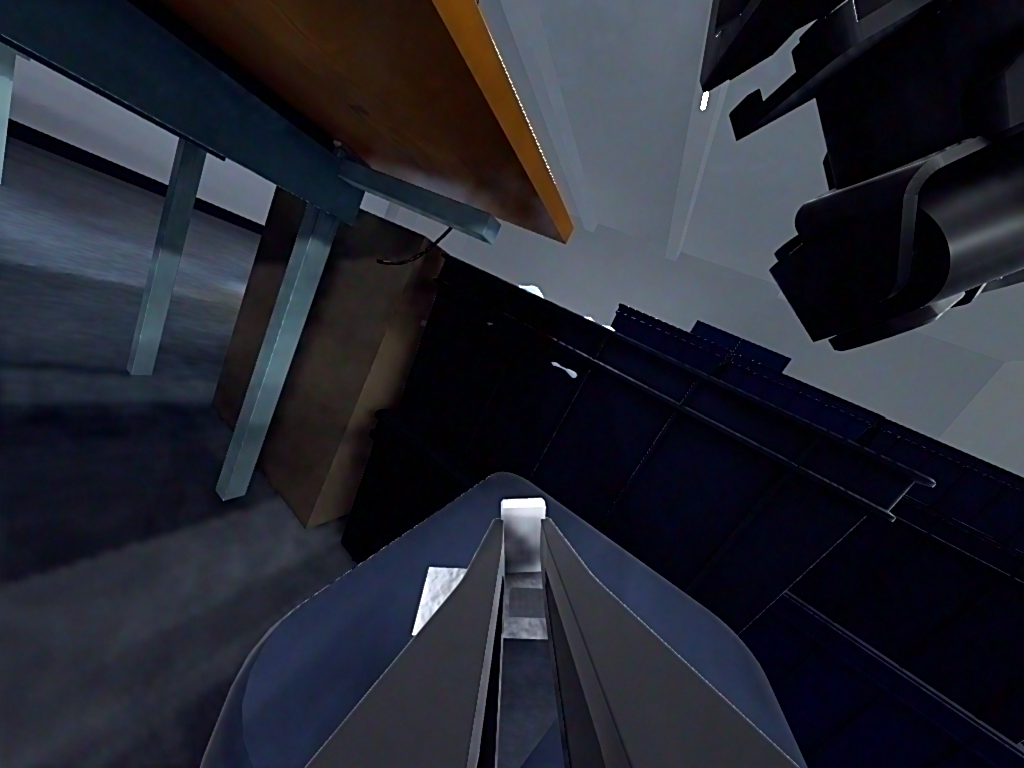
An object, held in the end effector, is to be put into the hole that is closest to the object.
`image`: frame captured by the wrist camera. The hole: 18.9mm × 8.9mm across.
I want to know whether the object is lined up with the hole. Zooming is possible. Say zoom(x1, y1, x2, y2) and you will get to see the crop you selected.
zoom(440, 470, 640, 670)
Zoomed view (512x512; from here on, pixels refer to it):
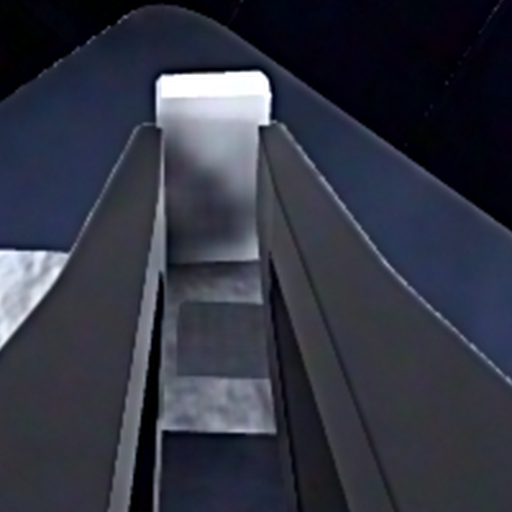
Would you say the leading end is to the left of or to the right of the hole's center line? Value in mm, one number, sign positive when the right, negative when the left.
-6.6
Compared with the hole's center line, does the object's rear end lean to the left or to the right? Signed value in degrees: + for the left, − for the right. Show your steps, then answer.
Leading end at (213, 247)
20 mm back along its center line: (212, 133)
If it were straight, that would be at (226, 143)
The difference has a component of 16.3 px to the left
At about 7.94 px/mm, that's 16.3 / 7.94 = 2.1 mm
Its rear end leans asin(2.1 / 20) = 6° that way, so its leading end points to the right
So: 6
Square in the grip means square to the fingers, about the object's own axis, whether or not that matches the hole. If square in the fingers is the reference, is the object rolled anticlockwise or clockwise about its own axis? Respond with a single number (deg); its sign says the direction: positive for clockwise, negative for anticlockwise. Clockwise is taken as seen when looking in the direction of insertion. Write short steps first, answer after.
Across its leading end, its midline runs from (161, 250) to (264, 245)
Square in the fingers, that would run from (161, 249) to (264, 246)
So it's rolled about 1° anticlockwise
So: -1
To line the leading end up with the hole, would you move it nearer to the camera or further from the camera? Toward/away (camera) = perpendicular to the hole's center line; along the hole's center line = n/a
Nearer
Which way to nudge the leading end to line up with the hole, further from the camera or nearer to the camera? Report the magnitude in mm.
8.8 mm nearer
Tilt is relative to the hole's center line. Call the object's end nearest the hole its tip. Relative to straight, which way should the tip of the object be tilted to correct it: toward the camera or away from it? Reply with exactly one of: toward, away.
away
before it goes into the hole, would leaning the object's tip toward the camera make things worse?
yes
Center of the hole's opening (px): (250, 339)
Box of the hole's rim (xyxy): [176, 300, 331, 381]
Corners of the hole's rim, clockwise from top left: (176, 300), (319, 305), (331, 381), (176, 376)
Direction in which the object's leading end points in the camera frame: [0.02, 0.94, 0.34]
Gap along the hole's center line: 2.6 mm
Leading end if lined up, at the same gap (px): (253, 326)
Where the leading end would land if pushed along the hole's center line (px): (211, 260)
